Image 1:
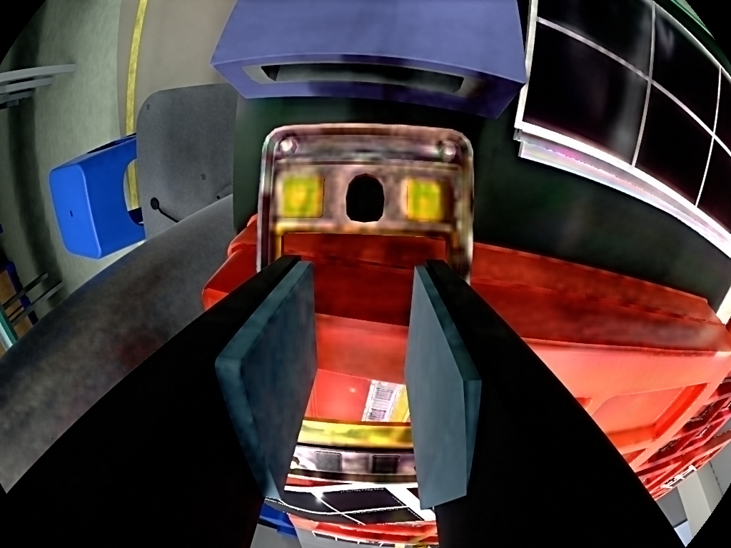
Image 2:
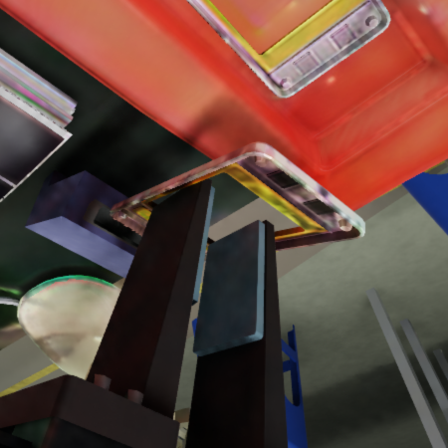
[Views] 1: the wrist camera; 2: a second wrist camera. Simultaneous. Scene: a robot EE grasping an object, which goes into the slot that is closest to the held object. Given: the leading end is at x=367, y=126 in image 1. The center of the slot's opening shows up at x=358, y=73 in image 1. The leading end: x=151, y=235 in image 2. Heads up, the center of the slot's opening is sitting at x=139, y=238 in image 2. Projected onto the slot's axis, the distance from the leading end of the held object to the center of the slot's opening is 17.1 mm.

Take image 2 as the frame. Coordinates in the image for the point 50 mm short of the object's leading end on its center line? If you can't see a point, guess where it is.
x=219, y=216
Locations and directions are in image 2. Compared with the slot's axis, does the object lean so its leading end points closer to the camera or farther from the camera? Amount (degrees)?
Farther, 5°
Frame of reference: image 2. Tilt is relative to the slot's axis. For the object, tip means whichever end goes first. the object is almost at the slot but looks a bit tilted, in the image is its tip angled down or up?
its tip is angled down.
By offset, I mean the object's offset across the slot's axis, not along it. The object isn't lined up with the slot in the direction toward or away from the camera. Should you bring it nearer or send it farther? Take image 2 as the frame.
Farther
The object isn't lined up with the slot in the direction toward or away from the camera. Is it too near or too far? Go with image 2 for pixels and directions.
Too near
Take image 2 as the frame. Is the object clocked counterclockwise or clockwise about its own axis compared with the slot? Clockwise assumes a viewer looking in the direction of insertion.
Clockwise
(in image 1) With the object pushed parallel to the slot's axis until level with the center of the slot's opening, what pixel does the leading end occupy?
x=377, y=69
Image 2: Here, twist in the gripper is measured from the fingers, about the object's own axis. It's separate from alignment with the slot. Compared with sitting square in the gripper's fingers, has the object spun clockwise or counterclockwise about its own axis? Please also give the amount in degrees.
0°
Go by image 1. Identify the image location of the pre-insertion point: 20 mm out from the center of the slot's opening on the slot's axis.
x=346, y=139
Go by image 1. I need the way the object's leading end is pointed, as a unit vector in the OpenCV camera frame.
[0.03, -0.99, -0.10]
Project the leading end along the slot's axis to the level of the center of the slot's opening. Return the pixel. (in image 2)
x=130, y=238
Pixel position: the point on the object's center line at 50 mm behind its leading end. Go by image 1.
x=360, y=340
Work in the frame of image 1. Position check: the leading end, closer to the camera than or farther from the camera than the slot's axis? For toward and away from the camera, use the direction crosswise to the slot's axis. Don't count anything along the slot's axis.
Closer
